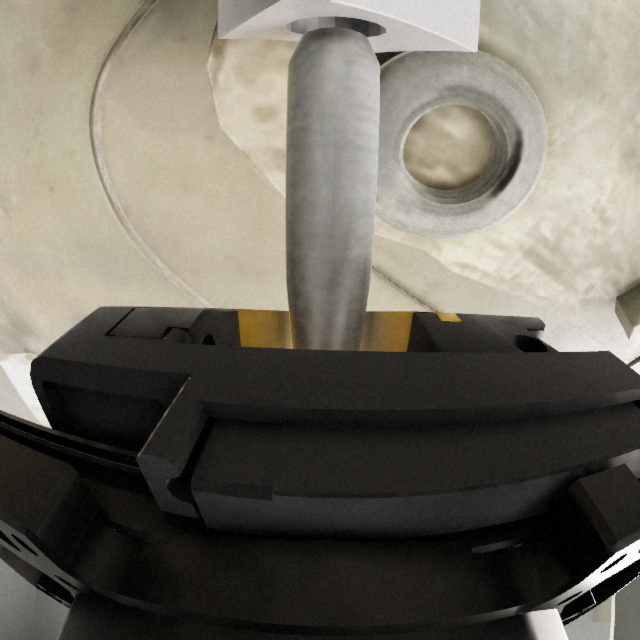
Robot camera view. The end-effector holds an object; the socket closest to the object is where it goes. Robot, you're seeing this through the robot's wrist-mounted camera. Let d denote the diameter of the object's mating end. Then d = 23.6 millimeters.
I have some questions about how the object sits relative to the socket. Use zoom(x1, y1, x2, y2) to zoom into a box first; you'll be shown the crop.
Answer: zoom(140, 0, 530, 390)
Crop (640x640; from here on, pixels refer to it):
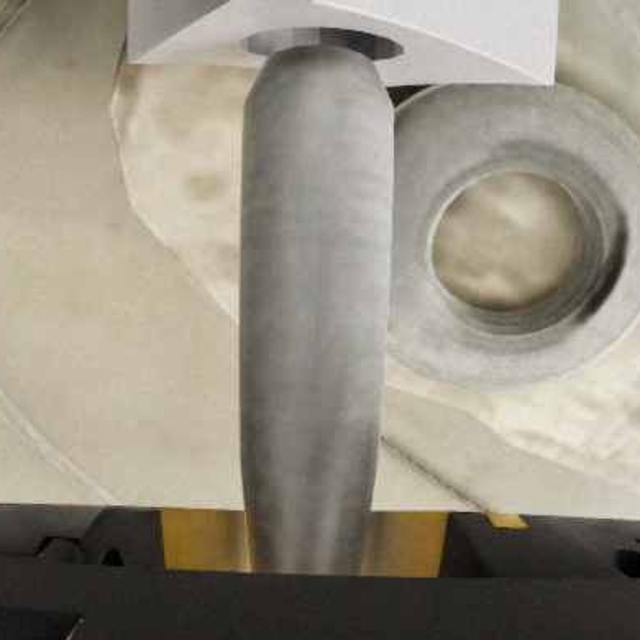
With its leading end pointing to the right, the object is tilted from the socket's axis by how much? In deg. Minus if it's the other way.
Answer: -1
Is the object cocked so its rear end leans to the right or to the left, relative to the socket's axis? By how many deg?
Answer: Right, 1°
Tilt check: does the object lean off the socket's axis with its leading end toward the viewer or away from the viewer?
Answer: Away
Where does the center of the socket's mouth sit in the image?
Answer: [321, 46]
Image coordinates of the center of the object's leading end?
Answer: [319, 67]
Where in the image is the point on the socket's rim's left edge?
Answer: [238, 46]
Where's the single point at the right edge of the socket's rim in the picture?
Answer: [404, 53]
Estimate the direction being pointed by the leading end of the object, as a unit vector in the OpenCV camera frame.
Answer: [0.02, -0.91, -0.42]
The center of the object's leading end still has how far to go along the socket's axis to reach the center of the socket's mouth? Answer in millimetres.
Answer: 4 mm
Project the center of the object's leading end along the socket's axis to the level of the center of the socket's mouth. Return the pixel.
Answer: [320, 46]
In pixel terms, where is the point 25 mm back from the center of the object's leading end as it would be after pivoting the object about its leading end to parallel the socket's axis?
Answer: [314, 206]
